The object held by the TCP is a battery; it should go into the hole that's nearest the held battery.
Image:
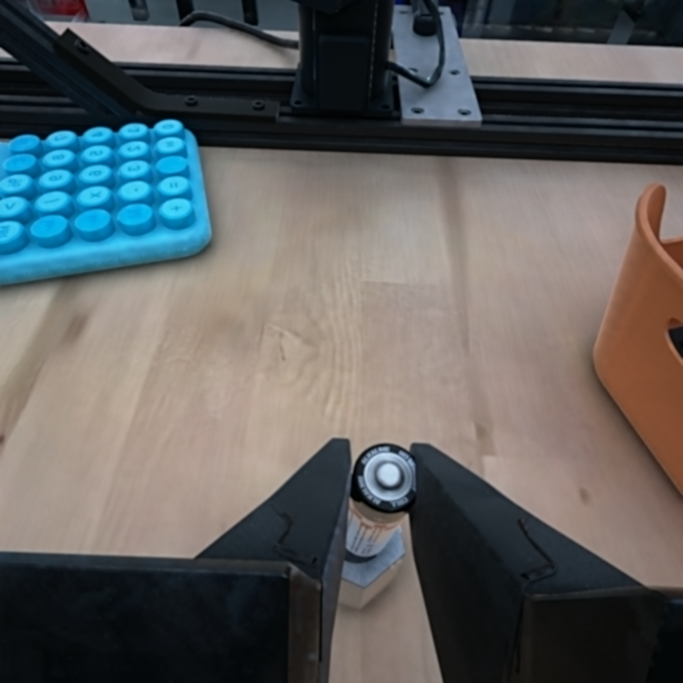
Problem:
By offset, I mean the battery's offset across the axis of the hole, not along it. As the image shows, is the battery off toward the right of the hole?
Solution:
Yes

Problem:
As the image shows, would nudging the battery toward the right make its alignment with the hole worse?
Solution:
Yes

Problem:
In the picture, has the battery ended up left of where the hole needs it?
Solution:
No

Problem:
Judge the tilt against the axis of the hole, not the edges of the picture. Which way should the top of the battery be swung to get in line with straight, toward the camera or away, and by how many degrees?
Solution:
Away from the camera, 4°

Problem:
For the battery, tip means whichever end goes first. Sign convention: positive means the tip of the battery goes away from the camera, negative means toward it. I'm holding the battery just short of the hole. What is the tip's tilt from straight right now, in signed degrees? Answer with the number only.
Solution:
4

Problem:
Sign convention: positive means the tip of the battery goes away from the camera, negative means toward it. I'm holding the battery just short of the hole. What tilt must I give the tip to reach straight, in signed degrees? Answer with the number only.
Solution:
-4

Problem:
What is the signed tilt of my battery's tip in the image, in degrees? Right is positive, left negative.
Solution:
-3°
